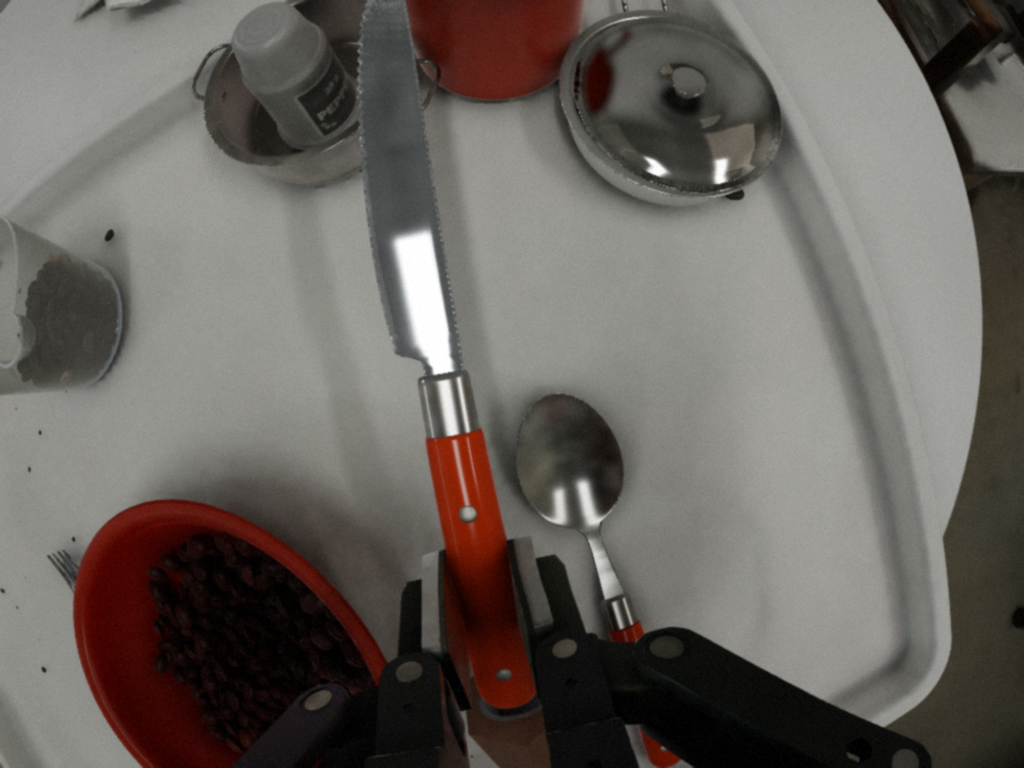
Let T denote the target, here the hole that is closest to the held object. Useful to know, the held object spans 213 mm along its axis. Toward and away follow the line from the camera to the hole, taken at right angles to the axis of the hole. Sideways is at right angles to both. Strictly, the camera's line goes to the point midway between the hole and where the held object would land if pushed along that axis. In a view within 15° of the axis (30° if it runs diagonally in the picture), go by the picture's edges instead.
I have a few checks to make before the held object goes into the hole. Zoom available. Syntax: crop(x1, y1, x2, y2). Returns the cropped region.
crop(360, 478, 650, 768)
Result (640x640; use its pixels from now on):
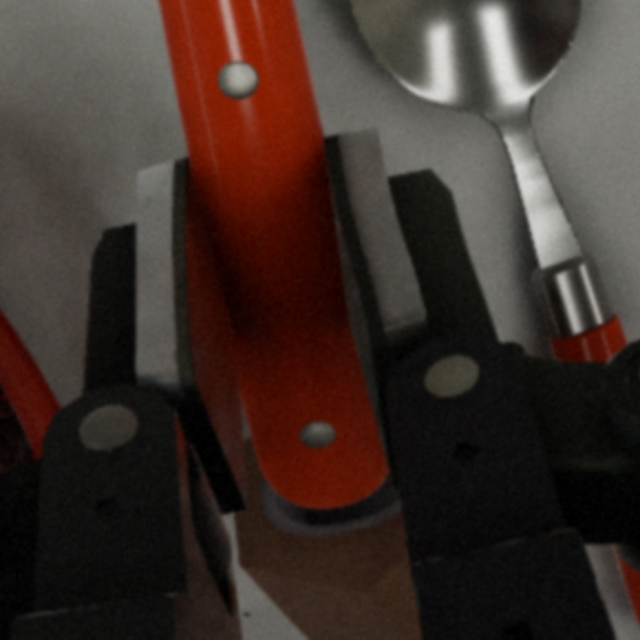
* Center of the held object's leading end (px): (336, 495)
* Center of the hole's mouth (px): (345, 476)
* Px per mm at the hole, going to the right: 6.6
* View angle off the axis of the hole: 34.7°
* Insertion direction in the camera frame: [0.30, 0.86, 0.41]
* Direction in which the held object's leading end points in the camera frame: [0.17, 0.98, 0.14]
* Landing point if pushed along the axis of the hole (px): (361, 531)
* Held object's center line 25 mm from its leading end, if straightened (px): (274, 403)
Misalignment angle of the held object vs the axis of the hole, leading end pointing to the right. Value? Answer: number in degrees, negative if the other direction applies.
-14.2
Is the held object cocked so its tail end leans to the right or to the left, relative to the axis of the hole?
Right
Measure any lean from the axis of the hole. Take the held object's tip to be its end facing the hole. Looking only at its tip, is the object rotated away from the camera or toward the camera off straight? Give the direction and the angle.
Toward the camera, 12.2°
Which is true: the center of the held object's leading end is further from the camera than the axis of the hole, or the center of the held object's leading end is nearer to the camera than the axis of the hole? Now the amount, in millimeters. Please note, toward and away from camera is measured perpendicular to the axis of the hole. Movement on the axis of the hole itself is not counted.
Nearer, 10.2 mm
